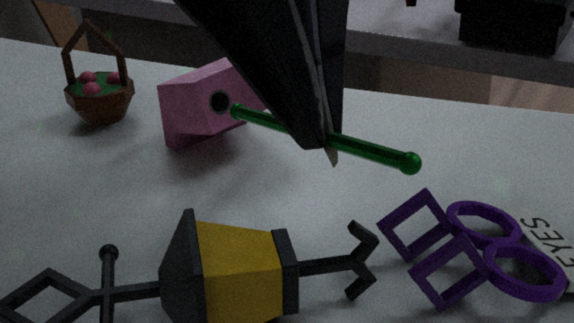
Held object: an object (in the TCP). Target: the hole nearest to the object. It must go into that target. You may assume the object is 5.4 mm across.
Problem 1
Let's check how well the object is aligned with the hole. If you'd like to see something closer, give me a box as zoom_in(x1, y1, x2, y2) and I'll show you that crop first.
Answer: zoom_in(190, 50, 300, 160)
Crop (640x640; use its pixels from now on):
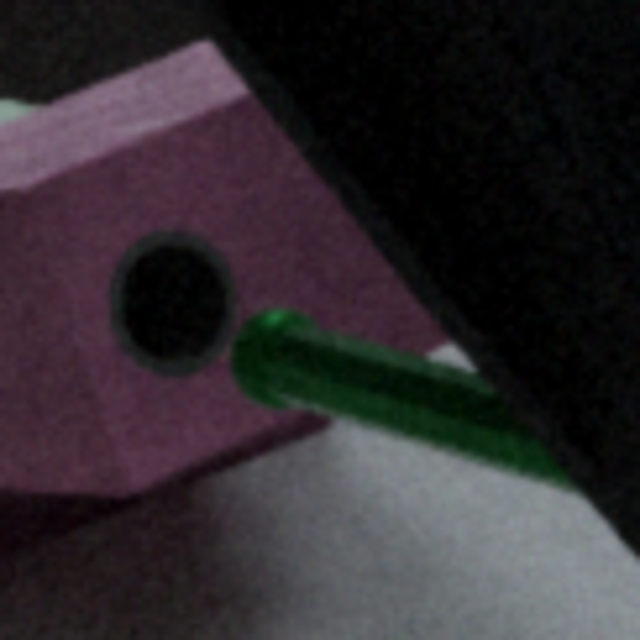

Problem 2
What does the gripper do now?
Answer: Tilt the object's rear end 9° up in the image and 3° closer to the camera, pivoting on its leading end. Shift the object 0.26 cm up in the image and 0.11 cm closer to the camera. Then slide it straight in.

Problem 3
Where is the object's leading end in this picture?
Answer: [253, 350]

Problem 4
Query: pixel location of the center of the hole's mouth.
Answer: [174, 303]

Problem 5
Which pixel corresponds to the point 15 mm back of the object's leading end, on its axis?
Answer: [411, 398]

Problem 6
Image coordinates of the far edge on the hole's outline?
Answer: [226, 303]

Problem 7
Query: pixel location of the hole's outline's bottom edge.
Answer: [175, 363]

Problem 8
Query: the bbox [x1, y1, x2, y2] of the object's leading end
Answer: [214, 305, 291, 395]

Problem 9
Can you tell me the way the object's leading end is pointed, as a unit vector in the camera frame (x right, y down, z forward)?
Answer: [-0.59, -0.22, 0.78]

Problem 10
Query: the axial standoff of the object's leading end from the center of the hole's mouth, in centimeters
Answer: 0.67

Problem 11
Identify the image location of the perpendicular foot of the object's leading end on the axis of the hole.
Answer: [234, 302]

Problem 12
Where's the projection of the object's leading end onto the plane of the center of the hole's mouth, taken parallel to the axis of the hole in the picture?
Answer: [192, 350]

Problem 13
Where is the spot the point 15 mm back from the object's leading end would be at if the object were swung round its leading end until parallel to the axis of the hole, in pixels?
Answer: [401, 350]
